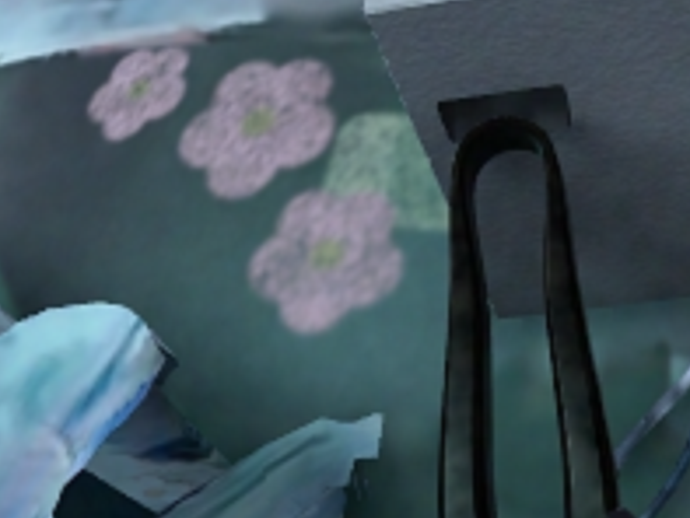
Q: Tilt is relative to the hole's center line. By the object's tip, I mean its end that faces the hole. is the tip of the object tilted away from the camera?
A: no
